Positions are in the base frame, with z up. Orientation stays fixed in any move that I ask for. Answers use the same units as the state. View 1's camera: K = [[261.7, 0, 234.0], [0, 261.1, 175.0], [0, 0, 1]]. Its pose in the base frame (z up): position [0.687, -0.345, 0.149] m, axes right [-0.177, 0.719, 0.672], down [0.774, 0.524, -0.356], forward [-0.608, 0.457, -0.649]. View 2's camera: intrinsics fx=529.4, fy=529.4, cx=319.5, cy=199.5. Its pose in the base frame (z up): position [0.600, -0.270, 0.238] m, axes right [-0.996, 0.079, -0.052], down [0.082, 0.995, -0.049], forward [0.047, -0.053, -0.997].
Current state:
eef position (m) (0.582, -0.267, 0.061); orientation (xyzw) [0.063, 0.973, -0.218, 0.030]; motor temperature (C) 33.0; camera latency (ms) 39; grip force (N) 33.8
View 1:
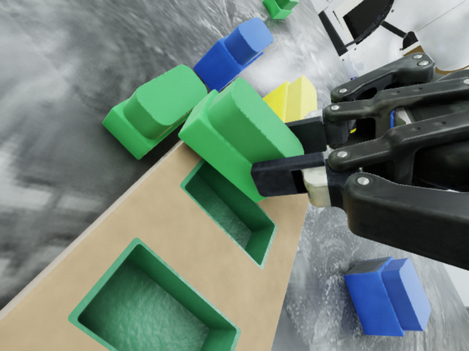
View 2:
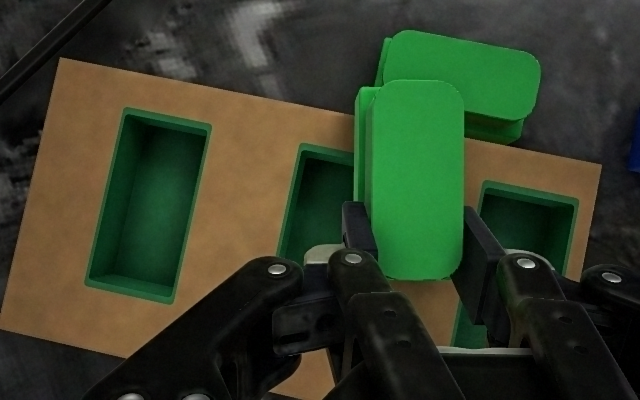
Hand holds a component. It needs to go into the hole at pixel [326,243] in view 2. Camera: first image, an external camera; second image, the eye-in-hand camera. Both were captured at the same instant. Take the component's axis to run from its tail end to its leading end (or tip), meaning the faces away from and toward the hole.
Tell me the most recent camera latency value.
39 ms
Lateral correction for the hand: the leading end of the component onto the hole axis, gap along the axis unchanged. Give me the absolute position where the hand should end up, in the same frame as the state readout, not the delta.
(0.609, -0.249, 0.061)
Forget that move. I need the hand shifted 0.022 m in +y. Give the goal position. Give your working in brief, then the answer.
Now at (0.582, -0.267, 0.061)
Move by (0.000, 0.022, 0.000)
x: 0.582 + 0.000 = 0.582
y: -0.267 + 0.022 = -0.245
z: 0.061 + 0.000 = 0.061
Answer: (0.582, -0.245, 0.061)
